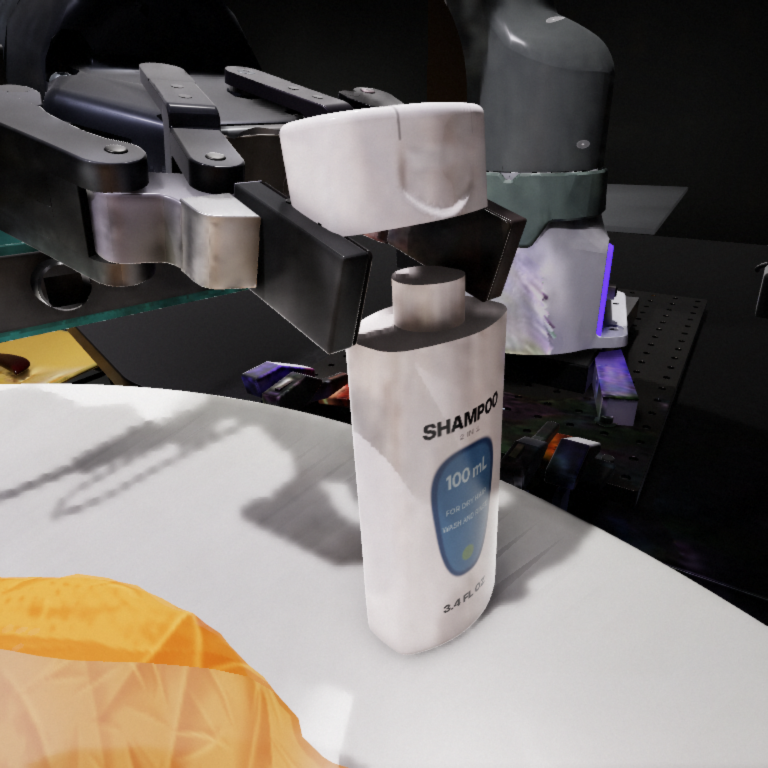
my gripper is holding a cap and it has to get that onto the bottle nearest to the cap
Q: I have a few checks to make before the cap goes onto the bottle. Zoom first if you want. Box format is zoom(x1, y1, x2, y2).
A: zoom(270, 90, 550, 370)
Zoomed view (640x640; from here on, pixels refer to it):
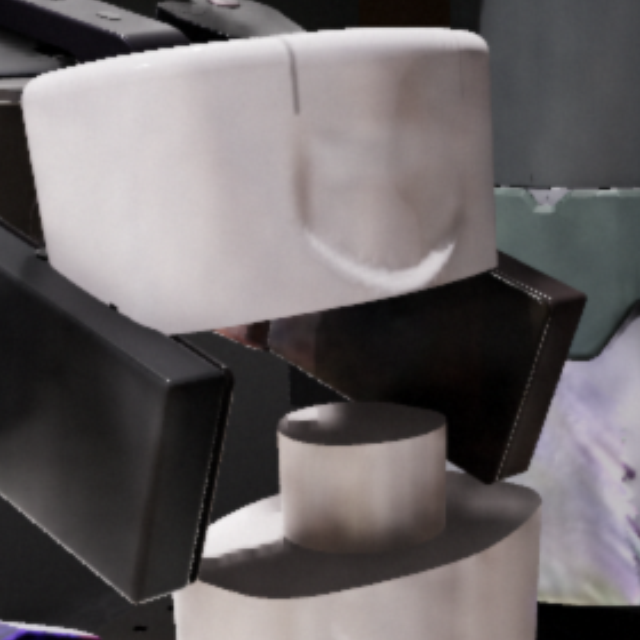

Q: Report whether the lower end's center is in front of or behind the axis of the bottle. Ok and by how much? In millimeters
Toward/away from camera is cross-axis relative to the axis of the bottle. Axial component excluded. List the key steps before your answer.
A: Lower end at [289, 297], bottle at [361, 420]
Gap along the axis ≈ 14.7 mm
Pushed straight on, it lands at [295, 447]
Its miss has a component of 23.7 px toward the viewer
Scale that way ≈ 2.46 px/mm
Offset = 23.7 / 2.46 = 9.6 mm
=> in front, 9.6 mm

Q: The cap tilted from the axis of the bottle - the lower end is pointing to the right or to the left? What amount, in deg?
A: right, 4 degrees

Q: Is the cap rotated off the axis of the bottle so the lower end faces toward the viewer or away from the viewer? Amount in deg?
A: toward, 3 degrees
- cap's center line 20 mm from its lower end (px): [266, 69]
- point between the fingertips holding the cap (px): [396, 448]
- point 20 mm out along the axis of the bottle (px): [357, 224]
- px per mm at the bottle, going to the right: 9.4
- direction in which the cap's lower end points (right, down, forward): [0.11, 0.93, 0.36]
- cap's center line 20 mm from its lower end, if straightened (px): [279, 67]
